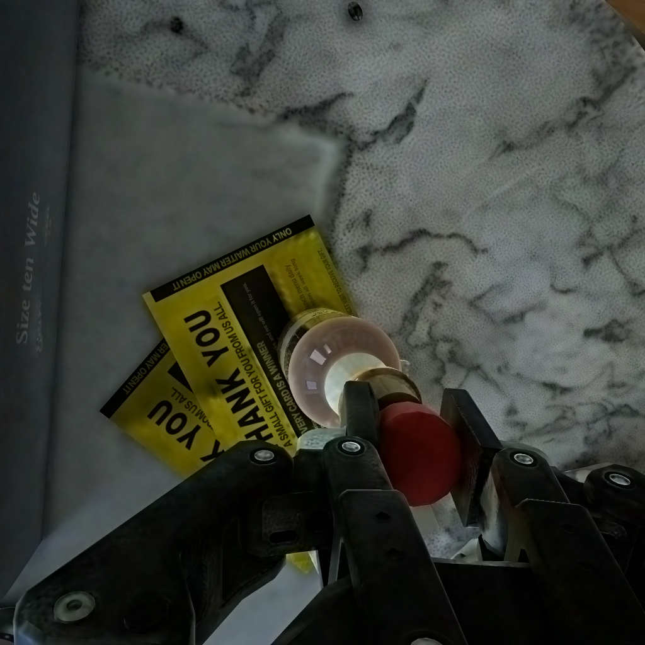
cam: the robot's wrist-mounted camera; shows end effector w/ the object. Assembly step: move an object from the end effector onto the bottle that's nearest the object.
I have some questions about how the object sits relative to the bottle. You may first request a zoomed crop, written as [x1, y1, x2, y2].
[300, 350, 460, 510]
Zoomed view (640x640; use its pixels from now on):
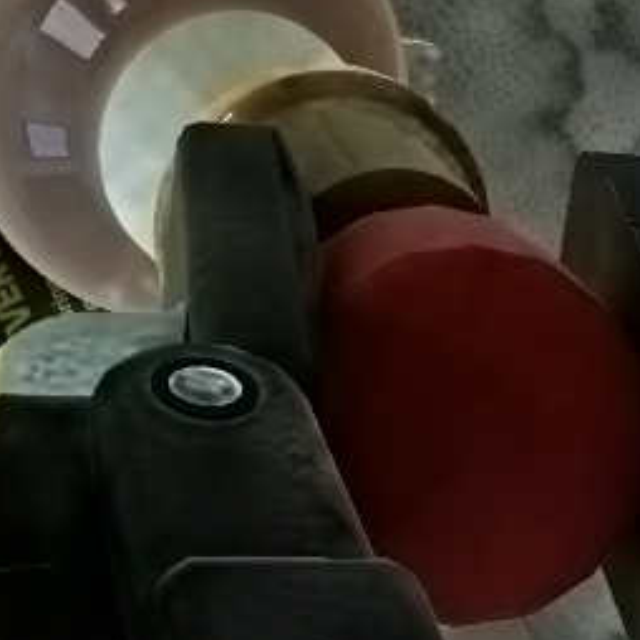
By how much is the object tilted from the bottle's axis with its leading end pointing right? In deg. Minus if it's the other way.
6
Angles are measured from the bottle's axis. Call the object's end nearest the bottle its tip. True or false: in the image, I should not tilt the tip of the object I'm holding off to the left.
False
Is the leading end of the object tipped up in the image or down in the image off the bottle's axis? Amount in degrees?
1° down
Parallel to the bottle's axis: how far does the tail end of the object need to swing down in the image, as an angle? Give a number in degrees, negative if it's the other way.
1
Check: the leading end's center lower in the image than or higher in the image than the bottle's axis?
Lower
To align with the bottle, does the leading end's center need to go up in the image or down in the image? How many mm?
4.4 mm up
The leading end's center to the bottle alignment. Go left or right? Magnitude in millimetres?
1.1 mm left
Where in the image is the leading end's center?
x=424, y=376
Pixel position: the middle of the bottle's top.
x=389, y=295
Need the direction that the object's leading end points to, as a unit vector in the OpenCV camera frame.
[-0.03, -0.06, 1.00]
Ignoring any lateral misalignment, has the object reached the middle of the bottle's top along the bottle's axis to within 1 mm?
No
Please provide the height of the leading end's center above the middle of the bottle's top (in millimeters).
5.1
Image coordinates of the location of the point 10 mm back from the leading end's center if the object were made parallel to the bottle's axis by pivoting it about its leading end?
x=467, y=420
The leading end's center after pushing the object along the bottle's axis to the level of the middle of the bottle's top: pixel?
x=404, y=356
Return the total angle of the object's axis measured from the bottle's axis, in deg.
6
